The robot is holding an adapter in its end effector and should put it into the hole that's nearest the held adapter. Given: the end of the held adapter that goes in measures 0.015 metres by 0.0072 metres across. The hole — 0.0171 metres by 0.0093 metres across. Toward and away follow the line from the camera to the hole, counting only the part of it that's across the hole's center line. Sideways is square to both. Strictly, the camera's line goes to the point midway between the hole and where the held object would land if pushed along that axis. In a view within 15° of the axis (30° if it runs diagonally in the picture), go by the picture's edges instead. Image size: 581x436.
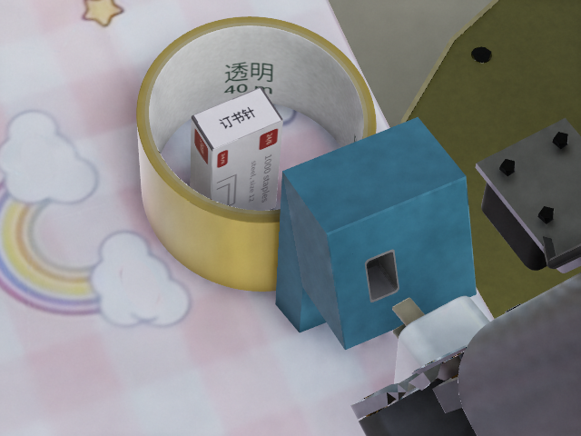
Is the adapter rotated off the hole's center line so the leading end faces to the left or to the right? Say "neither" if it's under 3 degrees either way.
neither
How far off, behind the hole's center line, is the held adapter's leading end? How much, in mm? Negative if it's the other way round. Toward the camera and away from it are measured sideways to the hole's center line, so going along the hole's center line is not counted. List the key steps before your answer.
Leading end at (400, 313), hole at (382, 276)
Gap along the axis ≈ 12.4 mm
Pushed straight in, it lands at (382, 288)
Its miss has a component of 10.7 px away from the viewer
Scale that way ≈ 2.11 px/mm
Offset = 10.7 / 2.11 = 5.1 mm
=> +5.1
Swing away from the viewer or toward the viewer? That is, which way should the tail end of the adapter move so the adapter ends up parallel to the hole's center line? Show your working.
Leading end at (400, 313)
10 mm back along its center line: (418, 336)
If it were straight, that would be at (414, 334)
The difference has a component of 5.2 px away from the viewer
At about 2.08 px/mm, that's 5.2 / 2.08 = 2.5 mm
Its tail end leans asin(2.5 / 10) = 14° that way, so its leading end points toward the viewer
=> toward
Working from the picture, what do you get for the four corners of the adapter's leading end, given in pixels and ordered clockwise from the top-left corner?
(391, 306), (410, 295), (409, 320), (390, 331)
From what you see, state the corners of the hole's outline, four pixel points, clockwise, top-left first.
(366, 262), (393, 251), (397, 289), (371, 300)
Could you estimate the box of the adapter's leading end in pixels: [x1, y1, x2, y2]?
[390, 295, 410, 331]
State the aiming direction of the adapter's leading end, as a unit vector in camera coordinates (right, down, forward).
[-0.53, -0.69, 0.50]
